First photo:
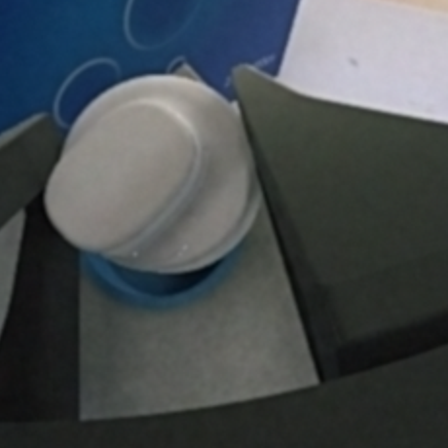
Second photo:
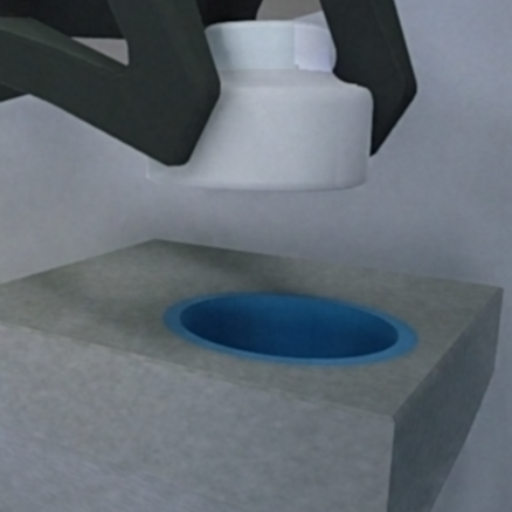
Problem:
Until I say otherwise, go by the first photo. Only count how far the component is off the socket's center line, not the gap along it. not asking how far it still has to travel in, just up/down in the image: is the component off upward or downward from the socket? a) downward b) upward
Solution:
b
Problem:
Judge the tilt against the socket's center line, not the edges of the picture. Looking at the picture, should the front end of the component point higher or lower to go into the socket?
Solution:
lower
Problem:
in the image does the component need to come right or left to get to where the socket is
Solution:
left
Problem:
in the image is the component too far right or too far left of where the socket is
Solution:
too far right
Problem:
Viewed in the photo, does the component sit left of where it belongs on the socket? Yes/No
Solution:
No
